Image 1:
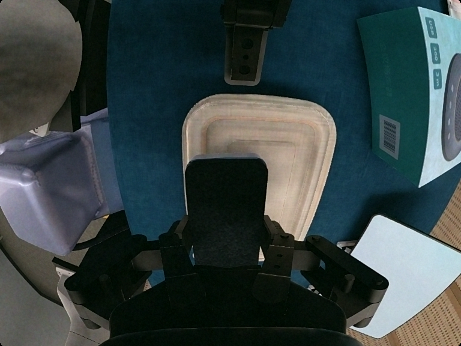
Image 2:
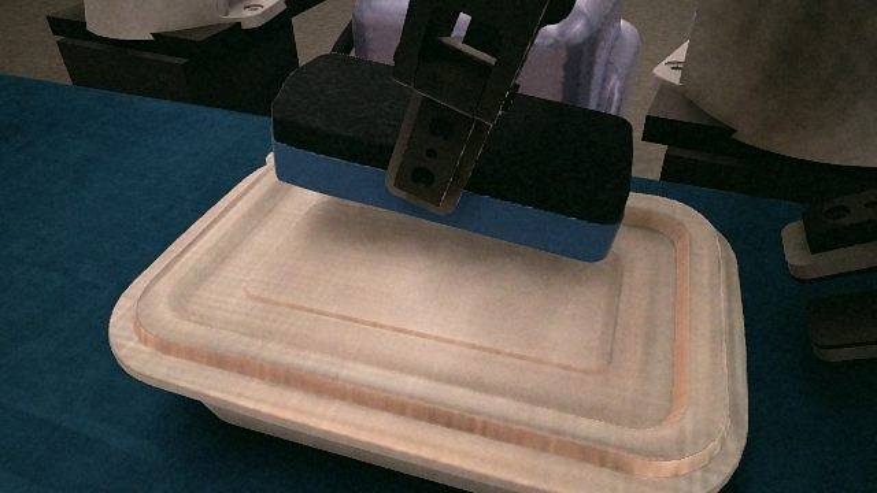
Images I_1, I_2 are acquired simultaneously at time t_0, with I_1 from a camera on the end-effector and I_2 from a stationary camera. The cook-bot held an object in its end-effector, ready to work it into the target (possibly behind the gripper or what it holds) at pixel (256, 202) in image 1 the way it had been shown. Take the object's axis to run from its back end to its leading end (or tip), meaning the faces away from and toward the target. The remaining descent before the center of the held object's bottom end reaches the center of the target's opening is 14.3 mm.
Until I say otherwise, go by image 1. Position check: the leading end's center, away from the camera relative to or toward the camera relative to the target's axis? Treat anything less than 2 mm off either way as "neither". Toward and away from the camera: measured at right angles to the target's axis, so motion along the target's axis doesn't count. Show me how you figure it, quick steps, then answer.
Image 1: leading end at (226, 219), target at (256, 202)
Image 2: leading end at (444, 177), target at (440, 260)
Let g be the gap along the axis, d the offset away from image 1's camera, and s the offset to the right in image 1
s ≈ -27.5 mm
In image 1 it looks 8.1 mm out along the axis: 0.62 g + 0.78 d + 0.1 s = 8.1
In image 2 it looks 2.1 mm across the axis (right is positive): -0.99 d - 0.17 s = 2.1
Solving: g = 14.2 mm, d = 2.6 mm
Answer: Away
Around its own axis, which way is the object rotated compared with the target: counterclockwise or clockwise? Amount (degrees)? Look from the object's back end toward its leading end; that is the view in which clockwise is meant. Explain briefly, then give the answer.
Across its leading end, its midline runs from (194, 218) to (257, 218)
Matched to the target, that would run from (194, 217) to (257, 219)
So it's rolled about 2° counterclockwise
Answer: Counterclockwise, 2 deg
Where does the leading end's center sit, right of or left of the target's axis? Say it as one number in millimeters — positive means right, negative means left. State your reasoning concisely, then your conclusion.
Leading end at (226, 219), target at (256, 202)
Gap along the axis ≈ 14.3 mm
Pushed straight in, it lands at (225, 208)
Its miss has a component of 30.8 px left
Scale that way ≈ 1.12 px/mm
Offset = 30.8 / 1.12 = 27.5 mm
Answer: -27.5
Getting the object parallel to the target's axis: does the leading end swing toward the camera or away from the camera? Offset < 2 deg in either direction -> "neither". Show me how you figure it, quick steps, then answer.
If it were straight, the object would be seen about 42° from end-on
It's seen about 34° from end-on
Its back end leans 42 - 34 = 8° toward the camera, so its leading end points away from the camera
Answer: Toward
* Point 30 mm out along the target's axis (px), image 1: (261, 225)
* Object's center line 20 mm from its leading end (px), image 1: (226, 233)
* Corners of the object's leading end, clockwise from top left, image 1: (189, 152), (262, 152), (253, 264), (199, 264)
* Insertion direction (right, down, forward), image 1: [-0.03, -0.48, 0.88]
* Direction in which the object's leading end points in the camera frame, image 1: [-0.03, -0.36, 0.93]
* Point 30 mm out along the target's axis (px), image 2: (438, 180)
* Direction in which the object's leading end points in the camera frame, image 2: [-0.10, 0.77, 0.63]
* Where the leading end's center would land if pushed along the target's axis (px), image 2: (445, 211)
